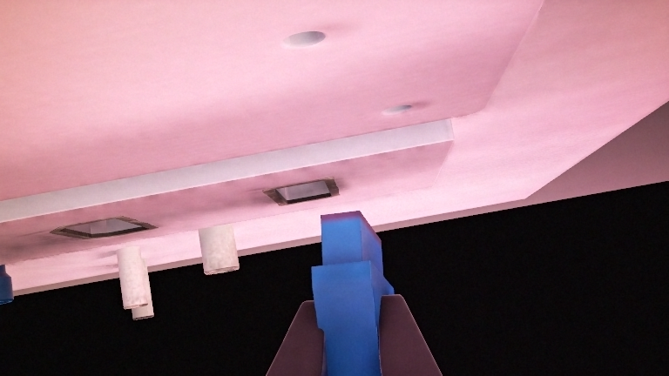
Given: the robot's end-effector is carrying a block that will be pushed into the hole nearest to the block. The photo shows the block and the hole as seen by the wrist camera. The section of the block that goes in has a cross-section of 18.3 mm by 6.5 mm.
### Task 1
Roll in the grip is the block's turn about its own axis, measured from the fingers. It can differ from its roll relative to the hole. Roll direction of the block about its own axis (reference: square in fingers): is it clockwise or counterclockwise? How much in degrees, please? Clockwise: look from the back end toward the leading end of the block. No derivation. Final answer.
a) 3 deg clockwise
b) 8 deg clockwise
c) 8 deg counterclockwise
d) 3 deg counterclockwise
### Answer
c
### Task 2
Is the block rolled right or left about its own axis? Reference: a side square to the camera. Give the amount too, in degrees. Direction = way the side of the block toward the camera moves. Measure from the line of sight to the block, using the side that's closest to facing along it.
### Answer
Left, 12 deg
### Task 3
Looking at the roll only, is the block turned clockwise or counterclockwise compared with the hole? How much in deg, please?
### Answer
Counterclockwise, 9 deg
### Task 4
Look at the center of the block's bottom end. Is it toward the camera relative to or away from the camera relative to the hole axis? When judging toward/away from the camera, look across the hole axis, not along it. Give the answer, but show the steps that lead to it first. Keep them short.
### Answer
Leading end at [352, 228], hole at [304, 192]
Gap along the axis ≈ 8.3 mm
Pushed straight in, it lands at [343, 181]
Its miss has a component of 4.7 px toward the camera
Scale that way ≈ 0.83 px/mm
Offset = 4.7 / 0.83 = 5.7 mm
Answer: Toward
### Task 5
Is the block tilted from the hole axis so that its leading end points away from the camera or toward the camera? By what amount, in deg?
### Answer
Away, 12 deg
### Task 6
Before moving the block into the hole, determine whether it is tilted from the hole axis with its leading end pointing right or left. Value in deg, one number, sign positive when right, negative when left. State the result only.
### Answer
+7
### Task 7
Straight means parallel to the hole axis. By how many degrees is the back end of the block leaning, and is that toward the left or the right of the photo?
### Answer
7°, toward the left.
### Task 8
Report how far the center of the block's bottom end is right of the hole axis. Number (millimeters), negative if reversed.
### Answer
+7.2
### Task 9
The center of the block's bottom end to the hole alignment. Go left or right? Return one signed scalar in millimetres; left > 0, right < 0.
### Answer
+7.2
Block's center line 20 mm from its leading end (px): [358, 346]
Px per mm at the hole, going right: 5.6
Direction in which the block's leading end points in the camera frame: [-0.04, -0.94, 0.34]
